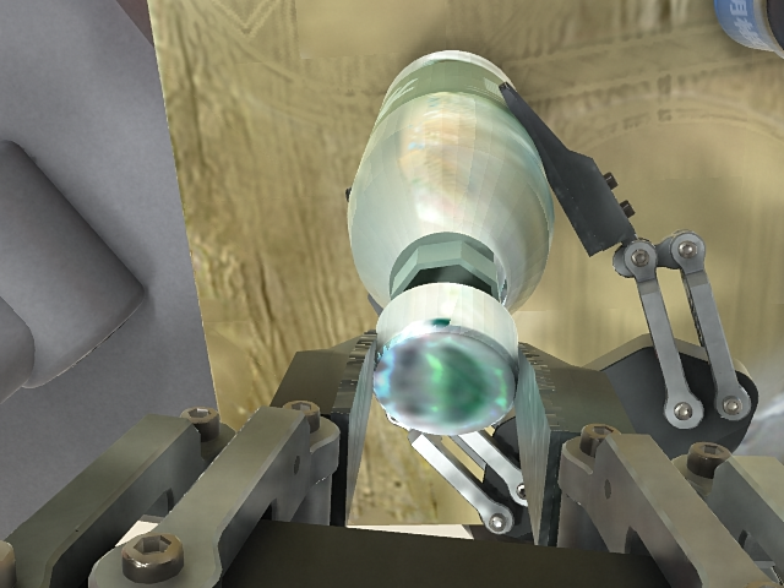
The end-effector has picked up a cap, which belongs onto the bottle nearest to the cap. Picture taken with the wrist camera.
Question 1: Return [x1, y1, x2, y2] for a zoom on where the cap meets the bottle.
[330, 220, 590, 480]
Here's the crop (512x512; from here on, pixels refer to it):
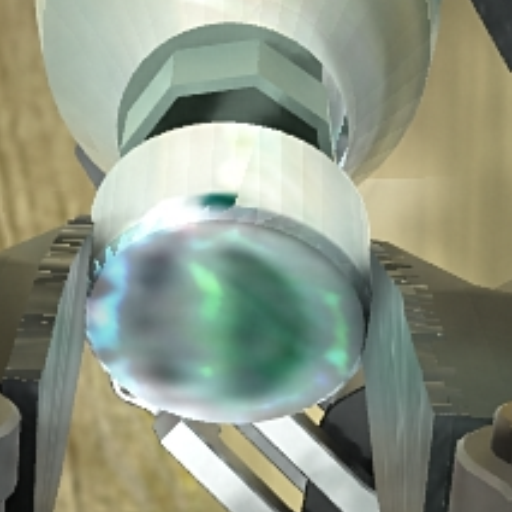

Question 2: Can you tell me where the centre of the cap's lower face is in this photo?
(229, 231)

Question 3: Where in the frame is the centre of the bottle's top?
(230, 176)

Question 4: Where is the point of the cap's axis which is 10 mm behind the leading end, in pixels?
(225, 295)

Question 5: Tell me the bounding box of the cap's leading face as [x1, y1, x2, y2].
[91, 120, 368, 332]

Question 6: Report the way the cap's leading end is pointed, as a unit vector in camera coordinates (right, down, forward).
[0.08, -0.62, 0.78]

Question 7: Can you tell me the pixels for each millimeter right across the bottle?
8.9

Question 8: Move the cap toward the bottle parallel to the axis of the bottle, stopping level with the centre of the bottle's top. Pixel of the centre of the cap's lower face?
(231, 193)

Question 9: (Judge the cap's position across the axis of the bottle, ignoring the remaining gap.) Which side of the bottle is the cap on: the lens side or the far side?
the far side

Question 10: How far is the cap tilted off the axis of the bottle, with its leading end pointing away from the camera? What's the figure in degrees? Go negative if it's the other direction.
-15
